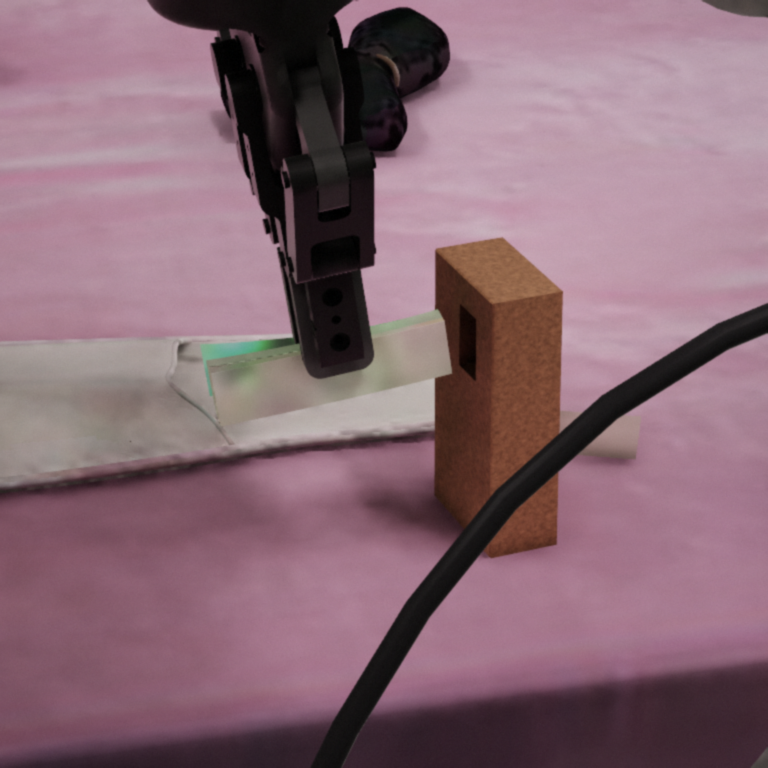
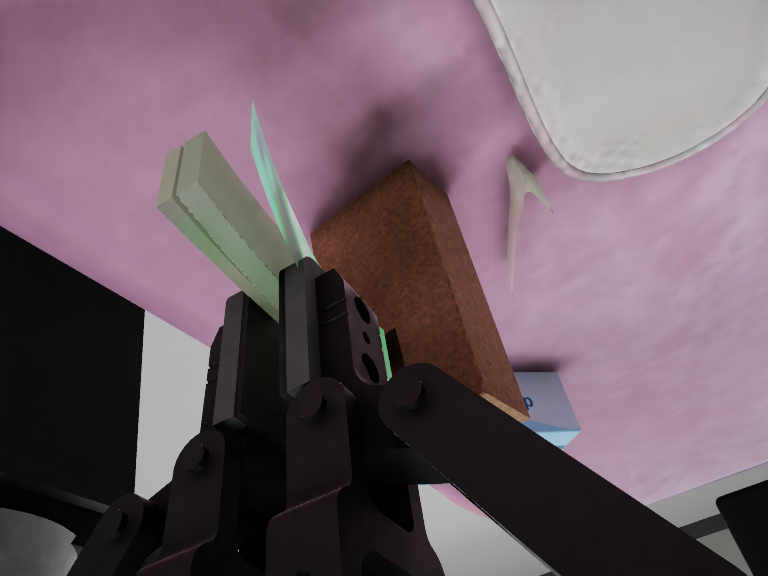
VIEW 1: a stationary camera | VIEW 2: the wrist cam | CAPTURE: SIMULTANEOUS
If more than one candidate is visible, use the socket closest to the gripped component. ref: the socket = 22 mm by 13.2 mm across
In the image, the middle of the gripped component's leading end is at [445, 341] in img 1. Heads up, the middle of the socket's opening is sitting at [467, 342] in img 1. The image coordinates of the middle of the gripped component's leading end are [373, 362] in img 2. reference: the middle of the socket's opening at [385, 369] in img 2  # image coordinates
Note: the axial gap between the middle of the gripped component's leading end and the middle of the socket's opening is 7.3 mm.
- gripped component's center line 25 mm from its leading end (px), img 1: [369, 357]
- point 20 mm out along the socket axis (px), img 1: [410, 352]
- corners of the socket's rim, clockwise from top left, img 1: [459, 303], [476, 319], [475, 381], [459, 364]
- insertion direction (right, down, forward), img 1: [0.93, -0.17, 0.34]
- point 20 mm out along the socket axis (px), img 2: [338, 345]
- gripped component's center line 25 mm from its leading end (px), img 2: [323, 310]
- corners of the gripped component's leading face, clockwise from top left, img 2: [355, 343], [383, 330], [393, 382], [362, 396]
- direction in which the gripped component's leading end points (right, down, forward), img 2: [0.48, 0.59, 0.65]
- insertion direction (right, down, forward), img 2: [0.62, 0.40, 0.68]
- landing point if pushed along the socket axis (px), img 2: [389, 370]
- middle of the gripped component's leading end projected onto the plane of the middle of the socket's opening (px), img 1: [466, 337]
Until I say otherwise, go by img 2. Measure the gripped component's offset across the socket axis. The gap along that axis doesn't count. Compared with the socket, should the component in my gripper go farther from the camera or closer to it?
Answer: It should go farther from the camera.
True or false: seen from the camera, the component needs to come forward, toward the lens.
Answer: False
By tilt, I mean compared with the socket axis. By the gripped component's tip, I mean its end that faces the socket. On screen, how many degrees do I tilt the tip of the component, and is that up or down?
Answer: 13°, up
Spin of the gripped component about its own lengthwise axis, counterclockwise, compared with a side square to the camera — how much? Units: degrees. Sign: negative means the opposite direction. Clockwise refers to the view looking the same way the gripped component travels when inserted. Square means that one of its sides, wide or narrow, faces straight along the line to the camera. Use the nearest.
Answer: -26
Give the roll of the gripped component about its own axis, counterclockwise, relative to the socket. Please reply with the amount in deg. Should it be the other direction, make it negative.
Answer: 1
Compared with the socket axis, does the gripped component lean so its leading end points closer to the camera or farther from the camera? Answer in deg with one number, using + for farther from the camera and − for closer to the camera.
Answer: 1
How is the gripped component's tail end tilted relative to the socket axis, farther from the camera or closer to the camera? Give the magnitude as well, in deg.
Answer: 1 degree closer
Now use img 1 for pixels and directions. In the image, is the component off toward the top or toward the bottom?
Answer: Top
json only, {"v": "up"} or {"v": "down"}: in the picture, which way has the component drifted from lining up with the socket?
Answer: {"v": "up"}
